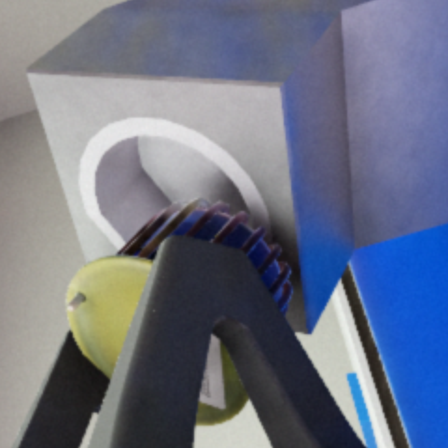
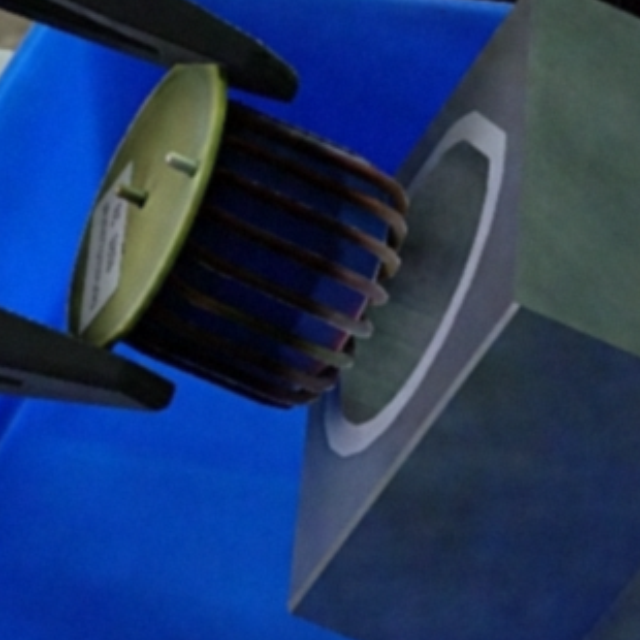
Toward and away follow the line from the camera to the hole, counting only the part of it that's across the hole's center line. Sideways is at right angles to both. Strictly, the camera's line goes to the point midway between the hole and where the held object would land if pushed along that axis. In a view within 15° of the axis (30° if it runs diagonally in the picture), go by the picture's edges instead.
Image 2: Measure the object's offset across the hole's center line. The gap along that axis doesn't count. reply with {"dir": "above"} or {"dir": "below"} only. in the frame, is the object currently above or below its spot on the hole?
{"dir": "below"}
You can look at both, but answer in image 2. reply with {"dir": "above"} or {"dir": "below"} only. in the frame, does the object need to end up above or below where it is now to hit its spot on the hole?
{"dir": "above"}
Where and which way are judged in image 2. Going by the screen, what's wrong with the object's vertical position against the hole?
It's low
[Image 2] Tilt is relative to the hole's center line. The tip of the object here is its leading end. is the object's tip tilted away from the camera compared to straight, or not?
yes
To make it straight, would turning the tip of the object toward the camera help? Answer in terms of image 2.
Yes
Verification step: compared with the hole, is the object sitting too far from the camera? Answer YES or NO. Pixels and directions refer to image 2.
YES
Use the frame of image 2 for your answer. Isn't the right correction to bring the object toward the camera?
Yes
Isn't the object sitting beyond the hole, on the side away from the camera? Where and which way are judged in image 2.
Yes
